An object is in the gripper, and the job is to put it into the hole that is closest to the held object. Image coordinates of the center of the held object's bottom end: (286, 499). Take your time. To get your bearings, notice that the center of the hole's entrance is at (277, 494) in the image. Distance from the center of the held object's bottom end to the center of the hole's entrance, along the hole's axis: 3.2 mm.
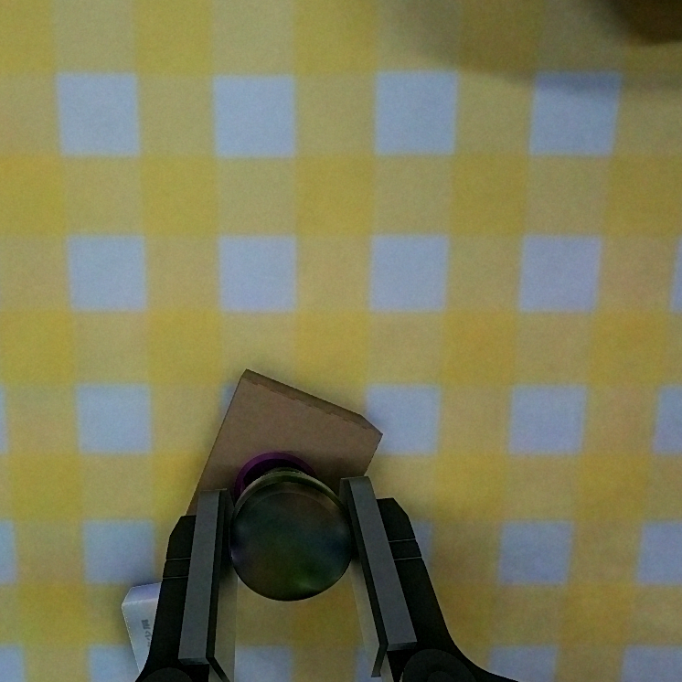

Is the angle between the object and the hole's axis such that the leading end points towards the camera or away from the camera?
away
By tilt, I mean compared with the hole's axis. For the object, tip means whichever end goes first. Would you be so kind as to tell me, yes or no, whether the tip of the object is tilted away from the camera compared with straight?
Yes
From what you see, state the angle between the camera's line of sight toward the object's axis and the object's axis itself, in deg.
19.6 degrees
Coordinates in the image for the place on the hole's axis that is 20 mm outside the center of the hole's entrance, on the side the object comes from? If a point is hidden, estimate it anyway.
(279, 524)
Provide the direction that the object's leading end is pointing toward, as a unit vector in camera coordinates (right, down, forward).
[0.03, -0.06, 1.00]
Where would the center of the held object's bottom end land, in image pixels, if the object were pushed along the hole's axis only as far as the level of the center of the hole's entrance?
(285, 495)
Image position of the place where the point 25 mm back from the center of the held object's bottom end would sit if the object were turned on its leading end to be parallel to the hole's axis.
(290, 542)
